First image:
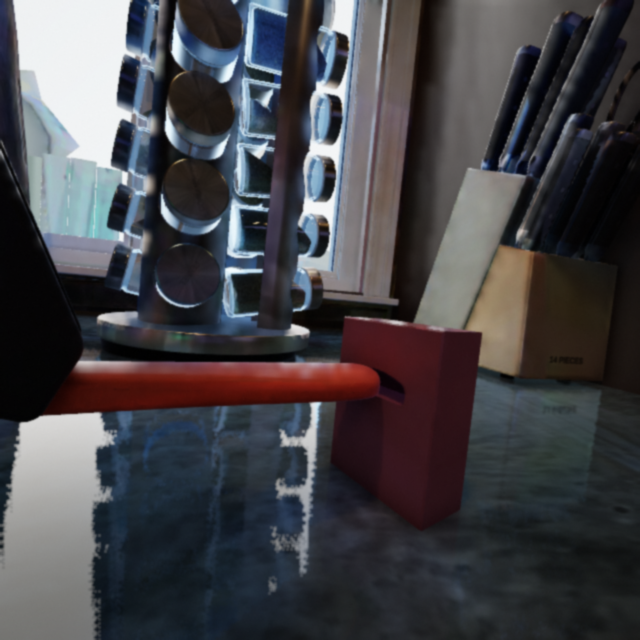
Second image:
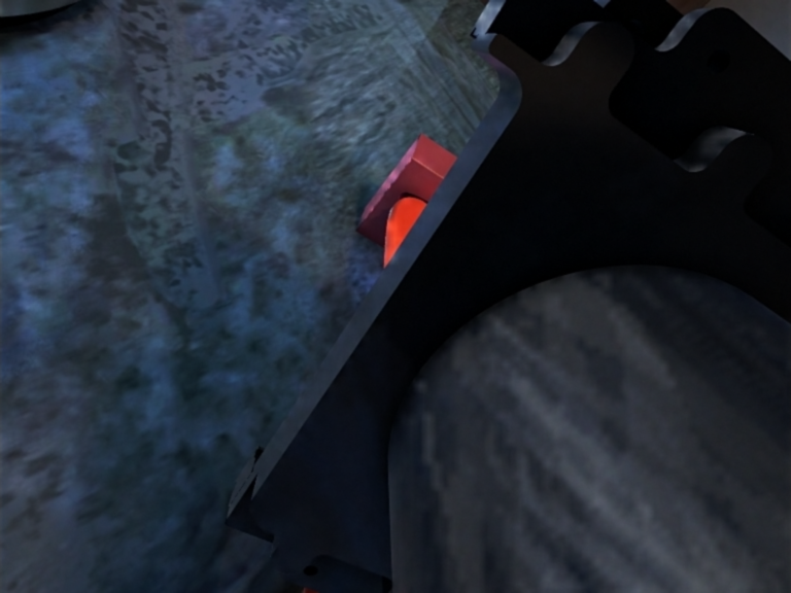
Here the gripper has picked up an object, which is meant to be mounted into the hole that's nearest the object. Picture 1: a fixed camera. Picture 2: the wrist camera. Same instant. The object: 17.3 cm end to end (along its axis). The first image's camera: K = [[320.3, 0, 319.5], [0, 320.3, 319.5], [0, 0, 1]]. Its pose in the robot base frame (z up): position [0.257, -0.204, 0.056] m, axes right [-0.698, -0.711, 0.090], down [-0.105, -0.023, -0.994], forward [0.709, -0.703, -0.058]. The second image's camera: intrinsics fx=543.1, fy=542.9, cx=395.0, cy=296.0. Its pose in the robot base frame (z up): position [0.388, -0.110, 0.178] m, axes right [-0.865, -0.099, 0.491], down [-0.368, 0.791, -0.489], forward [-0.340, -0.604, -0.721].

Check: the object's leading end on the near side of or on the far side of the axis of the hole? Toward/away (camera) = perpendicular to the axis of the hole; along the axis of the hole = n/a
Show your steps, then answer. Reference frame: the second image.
The second image: leading end at (419, 204), hole at (423, 207)
The first image: leading end at (366, 376), hole at (374, 381)
Let g be the gap along the axis, d the offset away from the second image's camera, and s the offset to the right in the second image
s ≈ -2.2 mm
In the second image it looks -0.6 mm out along the axis: 0.64 g + 0.77 d + 0.01 s = -0.6
In the first image it looks -1.8 mm across the axis (down is positive): 1.0 d + 0.01 s = -1.8
Solving: g = 1.2 mm, d = -1.8 mm
Answer: near side

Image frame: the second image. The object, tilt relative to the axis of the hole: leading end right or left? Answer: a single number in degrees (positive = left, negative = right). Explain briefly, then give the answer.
Leading end at (419, 204)
10 mm back along its center line: (416, 219)
If it were straight, that would be at (414, 219)
The difference has a component of 2.2 px right
At about 2.4 px/mm, that's 2.2 / 2.4 = 0.9 mm
Its back end leans asin(0.9 / 10) = 5° that way, so its leading end points left
Answer: 5

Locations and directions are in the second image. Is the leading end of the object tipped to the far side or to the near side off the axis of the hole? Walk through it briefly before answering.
Leading end at (419, 204)
10 mm back along its center line: (416, 219)
If it were straight, that would be at (414, 219)
The difference has a component of 0.6 px to the near side
At about 1.82 px/mm, that's 0.6 / 1.82 = 0.3 mm
Its back end leans asin(0.3 / 10) = 2° that way, so its leading end points to the far side
Answer: far side

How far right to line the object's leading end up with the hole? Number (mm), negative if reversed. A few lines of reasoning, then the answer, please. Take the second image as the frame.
Leading end at (419, 204), hole at (423, 207)
Gap along the axis ≈ 1.2 mm
Pushed straight in, it lands at (419, 203)
Its miss has a component of 5.0 px left
Scale that way ≈ 2.32 px/mm
Offset = 5.0 / 2.32 = 2.2 mm
Answer: 2.2

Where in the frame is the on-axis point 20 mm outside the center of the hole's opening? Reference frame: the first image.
(321, 387)

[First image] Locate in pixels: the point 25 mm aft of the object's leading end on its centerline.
(300, 378)

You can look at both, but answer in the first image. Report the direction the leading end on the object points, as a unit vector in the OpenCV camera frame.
[0.76, 0.09, 0.65]

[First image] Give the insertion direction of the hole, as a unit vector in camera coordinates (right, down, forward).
[0.81, 0.04, 0.59]

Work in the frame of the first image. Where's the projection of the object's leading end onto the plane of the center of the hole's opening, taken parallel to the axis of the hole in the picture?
(368, 376)
